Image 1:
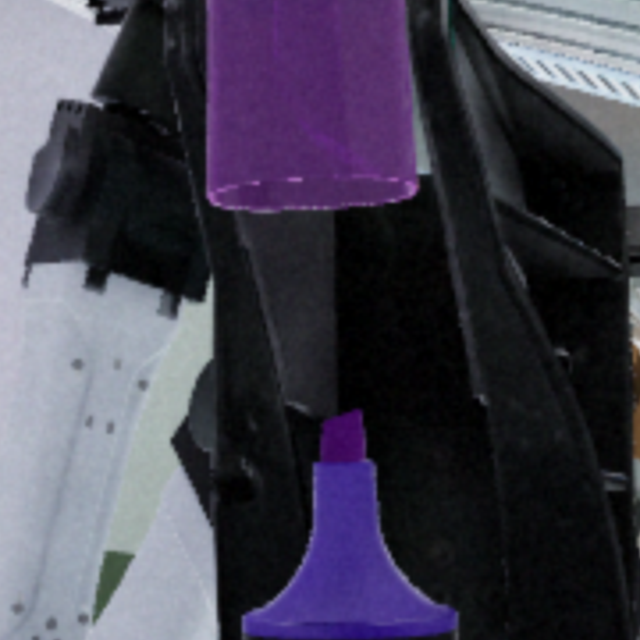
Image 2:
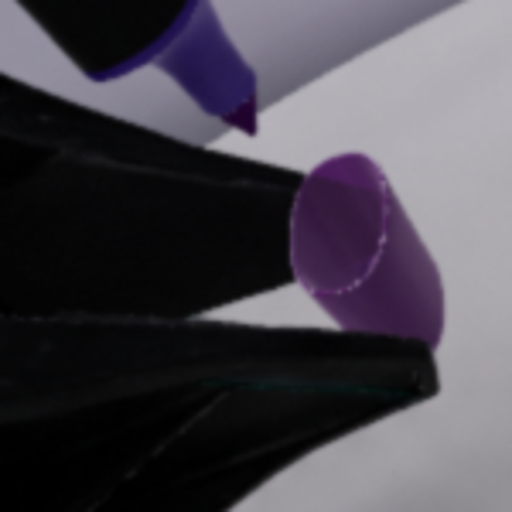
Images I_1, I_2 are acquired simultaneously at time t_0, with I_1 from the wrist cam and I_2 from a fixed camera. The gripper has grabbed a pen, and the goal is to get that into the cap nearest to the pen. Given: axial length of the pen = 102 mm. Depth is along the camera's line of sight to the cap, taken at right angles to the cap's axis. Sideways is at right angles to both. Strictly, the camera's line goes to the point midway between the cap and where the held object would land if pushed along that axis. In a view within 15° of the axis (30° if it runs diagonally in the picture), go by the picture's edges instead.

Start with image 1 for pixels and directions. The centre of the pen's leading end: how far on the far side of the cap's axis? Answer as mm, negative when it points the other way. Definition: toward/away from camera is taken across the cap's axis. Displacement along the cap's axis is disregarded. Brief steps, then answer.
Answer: Image 1: leading end at (342, 409), cap at (312, 194)
Image 2: leading end at (255, 123), cap at (337, 220)
Let g be the gap along the axis, d the offset away from image 1's camera, and s the offset to the right in image 1
s ≈ 3.1 mm
In image 1 it looks 27.1 mm out along the axis: 0.97 g + 0.25 d = 27.1
In image 2 it looks -1.3 mm across the axis (right is positive): -0.82 d - 0.57 s = -1.3
Solving: g = 28.1 mm, d = -0.6 mm
=> -0.6
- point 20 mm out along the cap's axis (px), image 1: (316, 346)
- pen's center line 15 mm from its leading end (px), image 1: (346, 528)
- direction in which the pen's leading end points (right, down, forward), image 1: [-0.03, -0.99, -0.16]
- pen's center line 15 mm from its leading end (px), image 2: (195, 50)
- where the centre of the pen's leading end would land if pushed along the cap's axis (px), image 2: (338, 236)
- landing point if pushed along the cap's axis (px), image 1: (336, 192)
